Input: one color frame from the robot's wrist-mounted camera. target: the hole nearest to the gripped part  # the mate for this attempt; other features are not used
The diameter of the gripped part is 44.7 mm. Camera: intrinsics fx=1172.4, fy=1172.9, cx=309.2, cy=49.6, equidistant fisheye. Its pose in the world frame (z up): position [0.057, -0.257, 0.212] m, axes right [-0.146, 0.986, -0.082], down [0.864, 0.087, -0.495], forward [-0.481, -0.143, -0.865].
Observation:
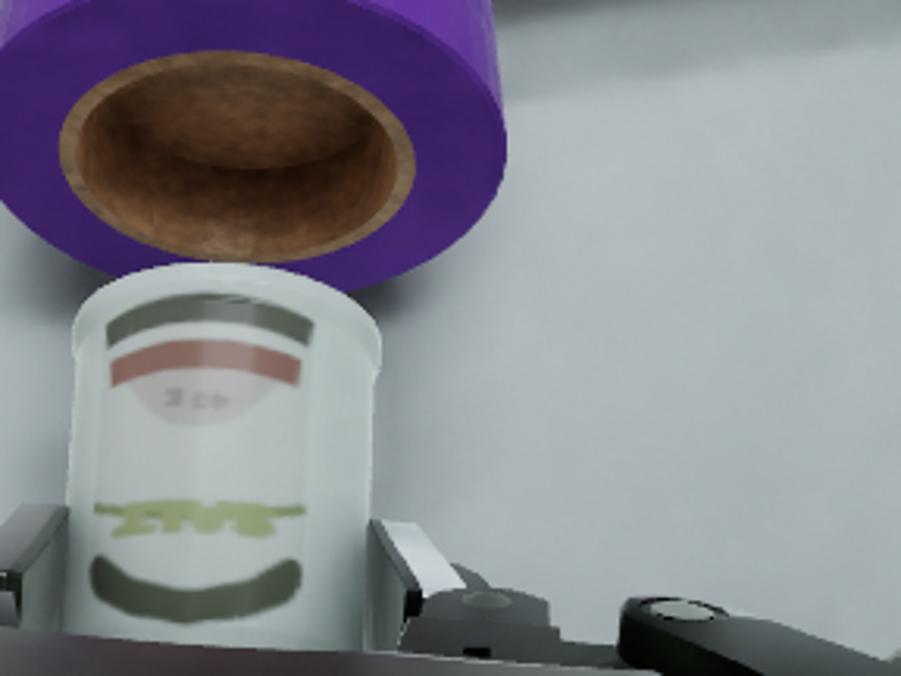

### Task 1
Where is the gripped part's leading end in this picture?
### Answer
(227, 340)
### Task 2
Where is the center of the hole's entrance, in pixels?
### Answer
(236, 170)
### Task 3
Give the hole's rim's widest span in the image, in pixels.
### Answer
323 px
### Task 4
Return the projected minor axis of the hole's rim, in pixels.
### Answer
190 px
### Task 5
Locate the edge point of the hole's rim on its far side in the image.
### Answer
(230, 254)
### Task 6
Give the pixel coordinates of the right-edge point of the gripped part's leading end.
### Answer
(380, 349)
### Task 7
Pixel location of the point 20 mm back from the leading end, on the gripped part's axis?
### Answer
(220, 467)
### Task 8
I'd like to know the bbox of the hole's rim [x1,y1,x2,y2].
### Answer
[76, 64, 398, 255]
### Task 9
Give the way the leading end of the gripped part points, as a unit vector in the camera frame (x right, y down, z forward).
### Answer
[0.01, -0.73, 0.68]
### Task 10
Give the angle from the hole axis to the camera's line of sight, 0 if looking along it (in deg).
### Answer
54°
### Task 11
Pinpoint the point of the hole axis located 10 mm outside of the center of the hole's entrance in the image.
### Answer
(232, 226)
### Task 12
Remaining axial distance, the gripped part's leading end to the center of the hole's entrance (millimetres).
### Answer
23.4 mm
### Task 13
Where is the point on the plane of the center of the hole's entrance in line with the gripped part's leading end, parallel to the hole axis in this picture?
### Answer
(236, 208)
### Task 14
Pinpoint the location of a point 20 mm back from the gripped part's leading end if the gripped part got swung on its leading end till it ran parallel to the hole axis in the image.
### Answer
(219, 468)
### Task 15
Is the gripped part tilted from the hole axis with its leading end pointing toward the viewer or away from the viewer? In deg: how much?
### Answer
away, 1°
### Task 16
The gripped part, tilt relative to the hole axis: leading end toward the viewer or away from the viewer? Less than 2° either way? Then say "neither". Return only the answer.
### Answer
neither
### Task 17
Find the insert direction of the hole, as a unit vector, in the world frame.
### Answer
[-0.97, -0.14, -0.21]
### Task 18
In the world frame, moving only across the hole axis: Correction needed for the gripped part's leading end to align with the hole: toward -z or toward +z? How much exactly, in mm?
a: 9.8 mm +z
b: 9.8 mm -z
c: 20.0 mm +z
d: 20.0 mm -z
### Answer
a
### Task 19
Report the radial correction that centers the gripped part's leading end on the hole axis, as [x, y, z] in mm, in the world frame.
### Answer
[-2.3, 1.0, 9.8]
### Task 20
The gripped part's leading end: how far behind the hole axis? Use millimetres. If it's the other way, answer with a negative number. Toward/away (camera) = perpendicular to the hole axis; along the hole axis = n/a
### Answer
10.1
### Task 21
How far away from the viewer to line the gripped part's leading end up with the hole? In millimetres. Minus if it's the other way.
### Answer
-10.1
